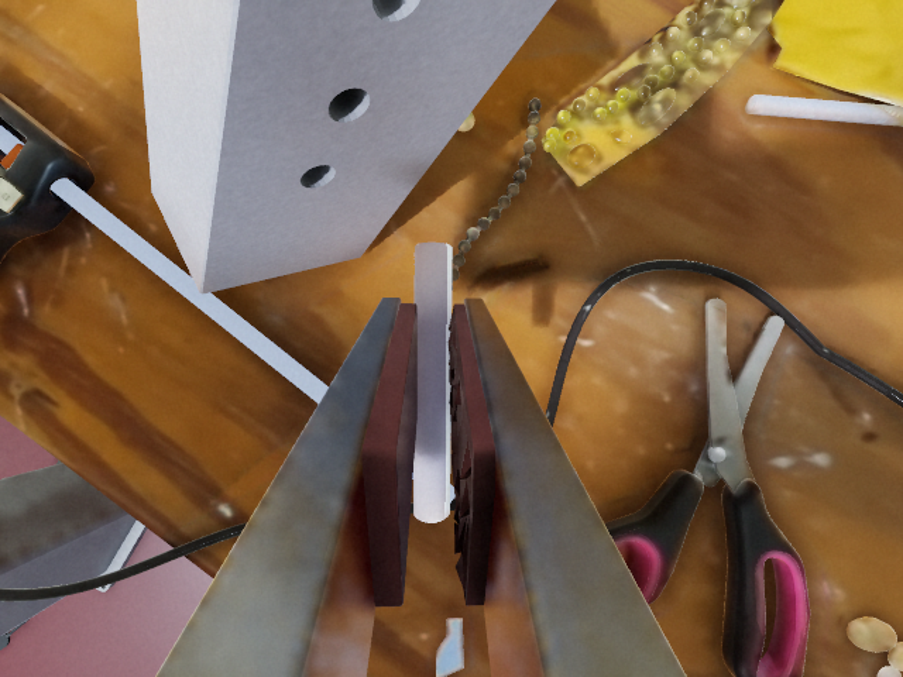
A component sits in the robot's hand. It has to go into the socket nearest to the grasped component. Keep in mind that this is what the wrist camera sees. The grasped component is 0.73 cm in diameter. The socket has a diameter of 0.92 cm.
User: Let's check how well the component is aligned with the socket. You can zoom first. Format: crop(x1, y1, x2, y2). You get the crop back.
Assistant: crop(90, 0, 600, 510)
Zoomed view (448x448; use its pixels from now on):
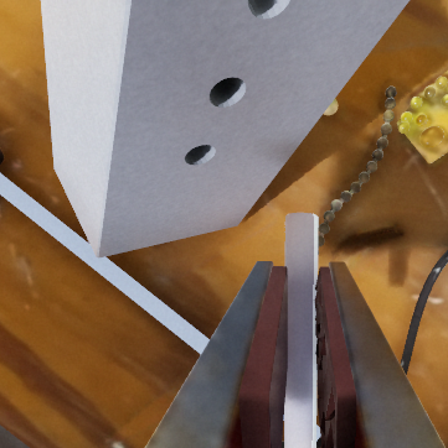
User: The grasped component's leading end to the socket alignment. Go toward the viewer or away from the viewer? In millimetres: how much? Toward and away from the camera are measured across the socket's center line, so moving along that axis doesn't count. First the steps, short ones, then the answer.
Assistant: Leading end at (301, 215), socket at (227, 93)
Gap along the axis ≈ 35.1 mm
Pushed straight in, it lands at (231, 77)
Its miss has a component of 12.1 px toward the viewer
Scale that way ≈ 3.04 px/mm
Offset = 12.1 / 3.04 = 4.0 mm
=> away, 4.0 mm
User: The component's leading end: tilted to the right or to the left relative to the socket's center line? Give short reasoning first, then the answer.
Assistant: Leading end at (301, 215)
50 mm back along its center line: (300, 436)
If it were straight, that would be at (407, 422)
The difference has a component of 104.5 px to the left
At about 4.52 px/mm, that's 104.5 / 4.52 = 23.1 mm
Its tail end leans asin(23.1 / 50) = 28° that way, so its leading end points to the right
=> right
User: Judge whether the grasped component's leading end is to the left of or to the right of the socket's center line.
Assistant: right
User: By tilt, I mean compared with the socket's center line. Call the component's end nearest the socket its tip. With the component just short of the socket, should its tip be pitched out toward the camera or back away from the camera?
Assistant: Back away from the camera
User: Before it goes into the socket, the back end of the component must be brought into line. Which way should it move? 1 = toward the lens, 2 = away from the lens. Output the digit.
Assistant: 1
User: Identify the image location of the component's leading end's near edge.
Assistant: (299, 212)
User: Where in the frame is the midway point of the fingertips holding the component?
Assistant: (301, 310)
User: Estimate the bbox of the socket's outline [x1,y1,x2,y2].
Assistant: [209, 77, 245, 107]
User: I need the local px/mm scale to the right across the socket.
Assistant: 4.2
